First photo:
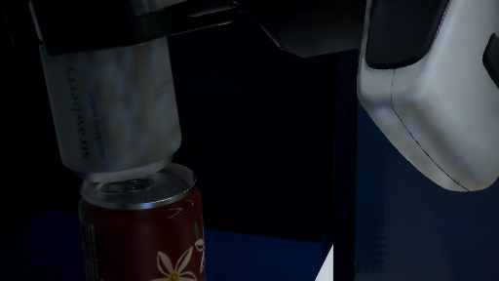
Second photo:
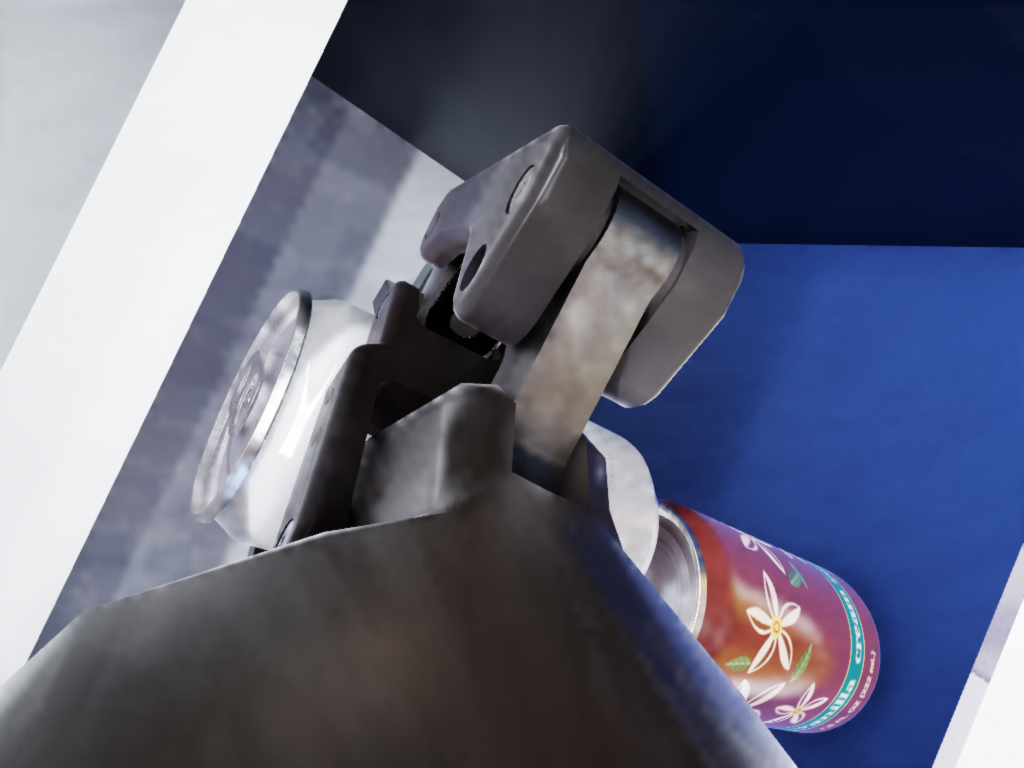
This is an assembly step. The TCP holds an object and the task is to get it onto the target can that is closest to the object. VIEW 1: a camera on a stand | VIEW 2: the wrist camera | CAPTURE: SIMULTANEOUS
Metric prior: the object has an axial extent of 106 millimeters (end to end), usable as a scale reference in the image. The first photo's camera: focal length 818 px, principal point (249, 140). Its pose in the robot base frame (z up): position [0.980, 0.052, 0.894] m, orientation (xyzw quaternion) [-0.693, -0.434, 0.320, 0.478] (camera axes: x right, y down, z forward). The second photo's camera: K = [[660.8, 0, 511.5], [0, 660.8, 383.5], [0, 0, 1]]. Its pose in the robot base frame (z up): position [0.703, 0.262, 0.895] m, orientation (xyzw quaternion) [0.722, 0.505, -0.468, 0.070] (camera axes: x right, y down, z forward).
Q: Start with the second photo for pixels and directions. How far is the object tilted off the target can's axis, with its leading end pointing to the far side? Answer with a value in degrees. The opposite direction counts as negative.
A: -5

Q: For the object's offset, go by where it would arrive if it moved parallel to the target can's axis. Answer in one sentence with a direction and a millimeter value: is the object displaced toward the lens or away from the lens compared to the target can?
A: It is displaced 10.0 mm away from the lens.

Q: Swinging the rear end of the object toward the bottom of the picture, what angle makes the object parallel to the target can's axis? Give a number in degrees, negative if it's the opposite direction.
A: +1

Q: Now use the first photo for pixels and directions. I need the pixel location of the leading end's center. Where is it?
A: (125, 165)

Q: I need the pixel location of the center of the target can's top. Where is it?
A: (138, 180)

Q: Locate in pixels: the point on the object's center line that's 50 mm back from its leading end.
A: (107, 63)

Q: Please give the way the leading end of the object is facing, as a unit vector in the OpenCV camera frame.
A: [0.12, 0.94, 0.31]

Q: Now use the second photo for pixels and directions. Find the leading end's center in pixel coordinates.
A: (600, 535)

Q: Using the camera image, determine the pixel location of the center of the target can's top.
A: (618, 589)

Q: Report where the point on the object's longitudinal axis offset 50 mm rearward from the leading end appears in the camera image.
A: (458, 480)

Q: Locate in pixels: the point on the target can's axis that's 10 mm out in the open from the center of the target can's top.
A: (593, 581)

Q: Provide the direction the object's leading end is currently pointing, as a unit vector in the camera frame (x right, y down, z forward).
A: [0.79, 0.39, 0.47]

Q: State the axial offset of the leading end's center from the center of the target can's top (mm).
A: 2.5 mm

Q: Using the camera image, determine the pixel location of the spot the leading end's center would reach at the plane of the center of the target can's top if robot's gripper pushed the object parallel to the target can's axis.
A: (605, 537)

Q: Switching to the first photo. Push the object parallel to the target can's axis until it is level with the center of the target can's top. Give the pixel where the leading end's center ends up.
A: (125, 170)
